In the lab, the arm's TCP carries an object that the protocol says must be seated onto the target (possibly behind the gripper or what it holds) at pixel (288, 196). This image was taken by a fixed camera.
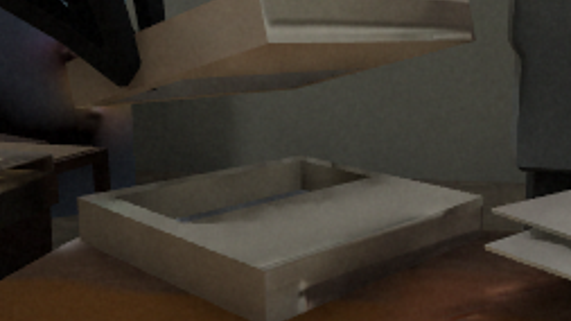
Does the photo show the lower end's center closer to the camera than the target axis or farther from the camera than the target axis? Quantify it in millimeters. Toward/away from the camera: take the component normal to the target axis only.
Hard to tell from this view: probably between 1.0 mm farther and 17.0 mm farther. I'd look again from closer, or from another side.

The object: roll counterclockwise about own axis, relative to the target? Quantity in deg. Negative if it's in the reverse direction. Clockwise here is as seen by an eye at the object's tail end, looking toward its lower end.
3

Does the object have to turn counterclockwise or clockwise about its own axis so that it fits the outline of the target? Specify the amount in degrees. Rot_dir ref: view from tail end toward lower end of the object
3 degrees clockwise

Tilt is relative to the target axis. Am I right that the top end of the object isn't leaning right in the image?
Yes

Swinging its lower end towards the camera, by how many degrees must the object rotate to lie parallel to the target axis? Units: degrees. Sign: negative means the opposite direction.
-12

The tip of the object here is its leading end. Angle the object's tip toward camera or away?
away
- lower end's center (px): [285, 72]
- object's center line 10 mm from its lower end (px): [281, 49]
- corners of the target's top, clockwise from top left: [76, 197], [301, 155], [484, 196], [264, 271]
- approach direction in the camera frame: [-0.03, 0.98, 0.19]
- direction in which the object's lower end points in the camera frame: [0.19, 0.98, 0.03]
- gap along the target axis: 51.5 mm
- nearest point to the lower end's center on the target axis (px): [286, 74]
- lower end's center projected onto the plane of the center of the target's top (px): [287, 191]
